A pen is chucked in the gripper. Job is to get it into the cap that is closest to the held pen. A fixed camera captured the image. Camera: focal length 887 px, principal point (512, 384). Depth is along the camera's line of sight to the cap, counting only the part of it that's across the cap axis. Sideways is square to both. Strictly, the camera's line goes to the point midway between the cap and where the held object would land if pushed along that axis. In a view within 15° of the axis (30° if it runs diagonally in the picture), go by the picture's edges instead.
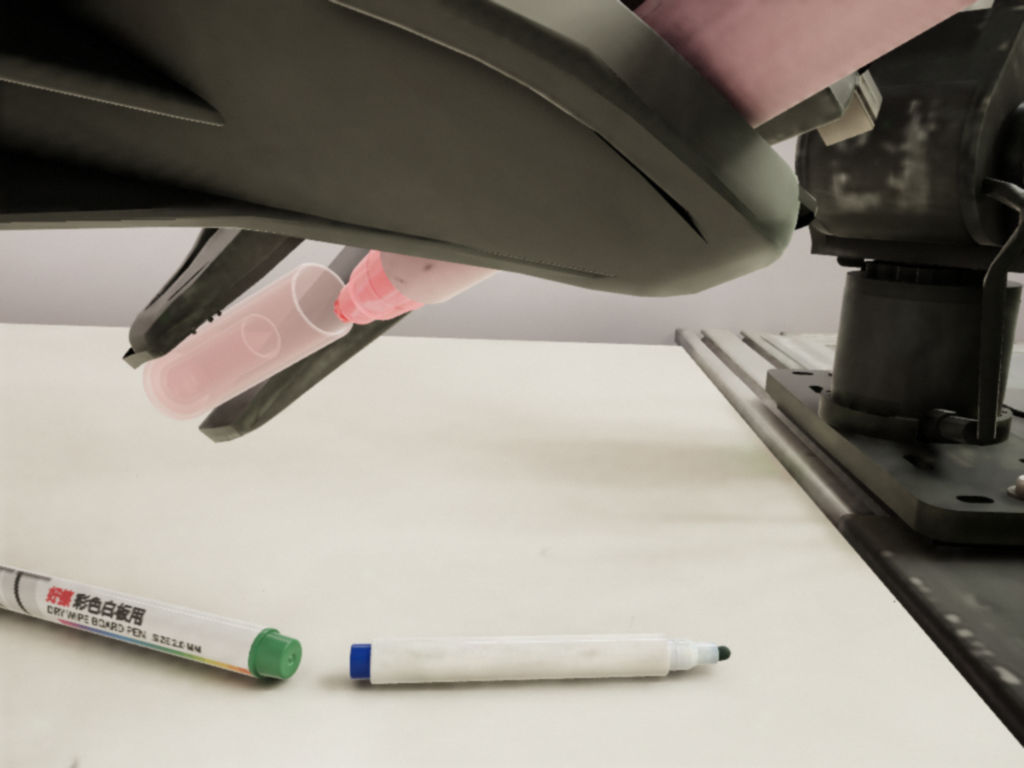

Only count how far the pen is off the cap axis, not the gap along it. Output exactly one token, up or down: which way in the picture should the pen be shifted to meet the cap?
up

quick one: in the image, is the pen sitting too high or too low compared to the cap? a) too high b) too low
b

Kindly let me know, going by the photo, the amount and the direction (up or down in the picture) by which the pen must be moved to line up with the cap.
Up, 3 mm

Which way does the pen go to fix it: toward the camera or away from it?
Away from the camera, 8 mm.

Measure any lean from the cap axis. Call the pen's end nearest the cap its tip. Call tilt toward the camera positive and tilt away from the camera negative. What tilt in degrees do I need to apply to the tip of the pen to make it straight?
+23°
